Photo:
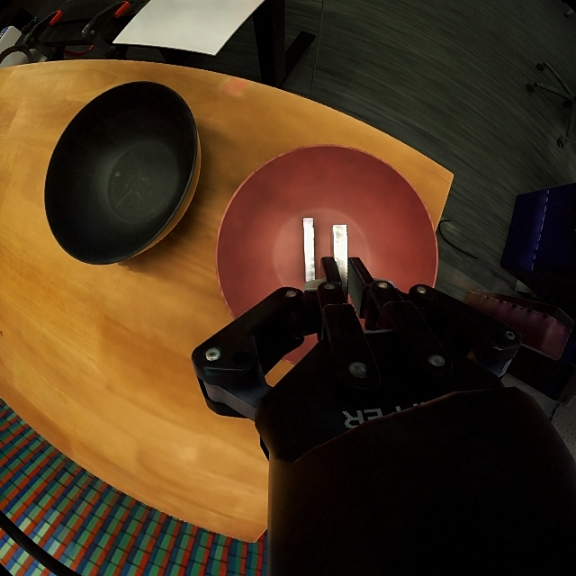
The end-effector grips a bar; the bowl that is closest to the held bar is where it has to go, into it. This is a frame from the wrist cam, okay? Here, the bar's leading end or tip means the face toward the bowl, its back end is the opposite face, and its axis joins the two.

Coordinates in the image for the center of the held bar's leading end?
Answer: [337, 270]

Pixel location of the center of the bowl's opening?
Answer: [333, 257]

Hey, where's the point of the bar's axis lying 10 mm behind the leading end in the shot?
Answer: [340, 271]

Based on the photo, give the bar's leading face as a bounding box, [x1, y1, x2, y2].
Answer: [329, 226, 344, 314]

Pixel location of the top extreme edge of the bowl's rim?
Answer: [332, 146]

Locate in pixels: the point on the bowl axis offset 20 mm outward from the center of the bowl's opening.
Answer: [339, 257]

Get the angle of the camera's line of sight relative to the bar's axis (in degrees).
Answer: 10°

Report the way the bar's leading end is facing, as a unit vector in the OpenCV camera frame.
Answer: [0.01, -0.11, 0.99]

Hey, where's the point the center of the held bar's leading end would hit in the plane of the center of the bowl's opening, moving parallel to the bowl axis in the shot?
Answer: [333, 269]

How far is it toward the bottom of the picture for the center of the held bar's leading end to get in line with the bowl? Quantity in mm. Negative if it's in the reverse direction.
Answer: -8.8

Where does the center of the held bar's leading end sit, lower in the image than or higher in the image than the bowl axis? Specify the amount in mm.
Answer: Lower, 8.8 mm

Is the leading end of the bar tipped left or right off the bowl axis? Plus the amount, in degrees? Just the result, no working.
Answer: Right, 1°
